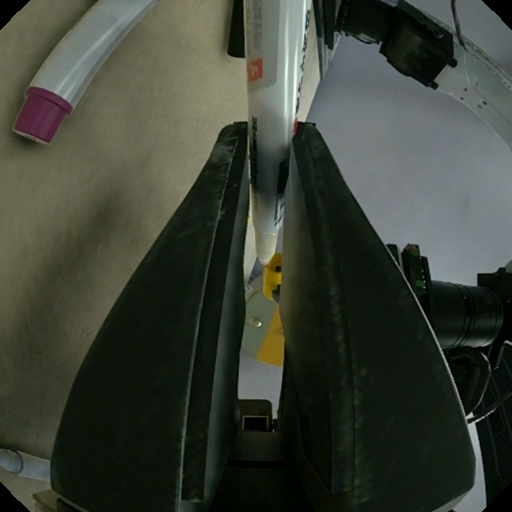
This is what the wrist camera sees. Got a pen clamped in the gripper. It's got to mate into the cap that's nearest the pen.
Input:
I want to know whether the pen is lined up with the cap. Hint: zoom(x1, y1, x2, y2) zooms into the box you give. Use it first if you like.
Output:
zoom(210, 230, 310, 330)
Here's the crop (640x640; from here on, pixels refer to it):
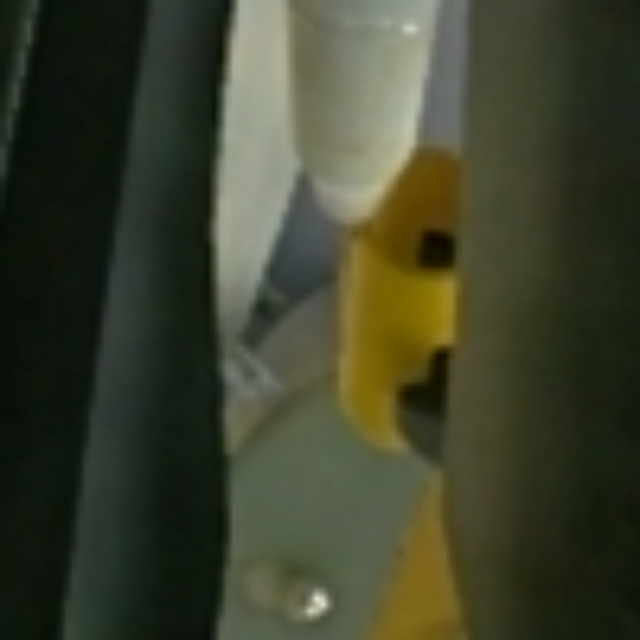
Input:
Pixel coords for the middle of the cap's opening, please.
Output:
[433, 211]
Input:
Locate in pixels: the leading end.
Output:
[346, 222]
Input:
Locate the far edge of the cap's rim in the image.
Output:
[438, 154]
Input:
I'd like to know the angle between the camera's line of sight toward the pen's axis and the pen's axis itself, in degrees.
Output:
25
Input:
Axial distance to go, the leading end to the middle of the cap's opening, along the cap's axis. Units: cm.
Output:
0.08 cm
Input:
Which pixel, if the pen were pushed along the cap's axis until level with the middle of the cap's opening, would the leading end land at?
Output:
[346, 227]
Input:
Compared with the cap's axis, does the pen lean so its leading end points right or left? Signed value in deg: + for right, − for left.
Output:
0
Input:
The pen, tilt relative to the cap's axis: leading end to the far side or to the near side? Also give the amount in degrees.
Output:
0°
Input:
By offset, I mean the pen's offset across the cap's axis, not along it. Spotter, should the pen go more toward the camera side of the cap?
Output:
No
